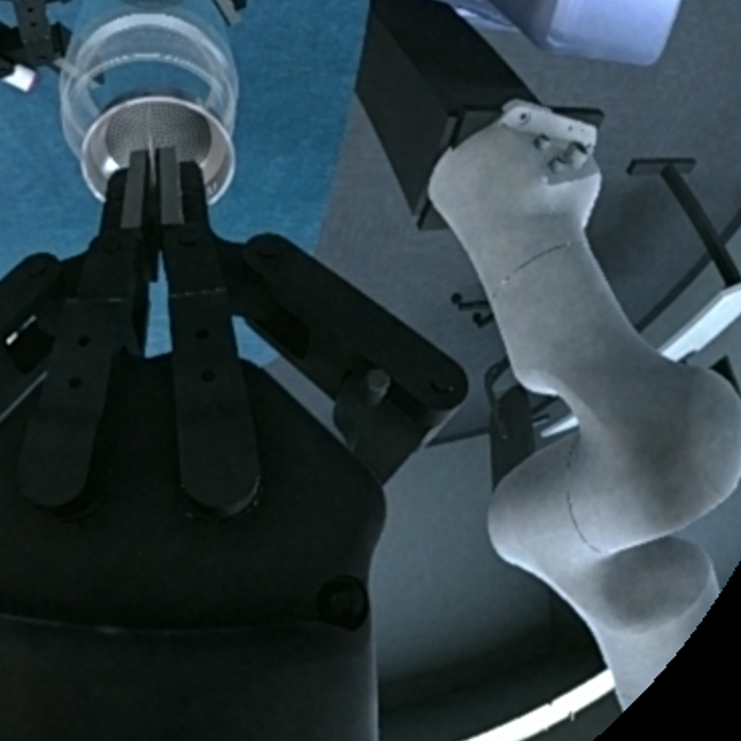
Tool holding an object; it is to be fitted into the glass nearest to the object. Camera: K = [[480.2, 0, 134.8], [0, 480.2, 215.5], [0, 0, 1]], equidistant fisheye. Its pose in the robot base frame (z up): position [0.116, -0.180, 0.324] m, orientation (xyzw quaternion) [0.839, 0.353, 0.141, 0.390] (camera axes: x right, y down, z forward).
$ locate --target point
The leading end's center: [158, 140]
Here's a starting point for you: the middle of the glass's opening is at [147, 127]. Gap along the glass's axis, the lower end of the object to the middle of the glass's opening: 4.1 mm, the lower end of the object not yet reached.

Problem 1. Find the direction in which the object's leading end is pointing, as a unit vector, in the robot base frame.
[0.08, -0.06, -0.99]

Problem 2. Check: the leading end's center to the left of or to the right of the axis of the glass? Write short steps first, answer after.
Leading end at [158, 140], glass at [147, 127]
Gap along the axis ≈ 4.1 mm
Pushed straight in, it lands at [158, 133]
Its miss has a component of 10.7 px to the right
Scale that way ≈ 2.8 px/mm
Offset = 10.7 / 2.8 = 3.8 mm
Final answer: right

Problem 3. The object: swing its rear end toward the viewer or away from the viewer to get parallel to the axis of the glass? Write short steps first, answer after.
If it were straight, the object would be seen about 40° from end-on
It's seen about 34° from end-on
Its rear end leans 40 - 34 = 6° toward the viewer, so its leading end points away from the viewer
Final answer: away

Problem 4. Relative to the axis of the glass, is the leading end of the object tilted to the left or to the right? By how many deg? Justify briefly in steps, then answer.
Leading end at [158, 140]
10 mm back along its center line: [157, 156]
If it were straight, that would be at [158, 159]
The difference has a component of 0.5 px to the left
At about 2.97 px/mm, that's 0.5 / 2.97 = 0.2 mm
Its rear end leans asin(0.2 / 10) = 1° that way, so its leading end points to the right
Final answer: 1° right

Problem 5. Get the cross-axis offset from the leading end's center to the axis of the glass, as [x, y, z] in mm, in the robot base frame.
[-4.3, -1.1, 0.0]

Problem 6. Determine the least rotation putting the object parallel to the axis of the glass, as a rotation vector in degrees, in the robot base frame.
[3, 5, 0]

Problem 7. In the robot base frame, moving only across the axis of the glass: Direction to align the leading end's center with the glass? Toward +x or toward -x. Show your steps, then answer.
Move to the right ≈ -3.8 mm, along [0.70, 0.71, 0.00]
Move away from the viewer ≈ -2.3 mm, along [0.71, -0.70, 0.00]
x: -3.8 × 0.7 + -2.3 × 0.71 = -4.3 mm
Final answer: -x
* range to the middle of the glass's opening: 17.1 cm
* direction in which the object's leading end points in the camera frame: [0.05, -0.68, 0.73]
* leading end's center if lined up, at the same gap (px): [147, 135]
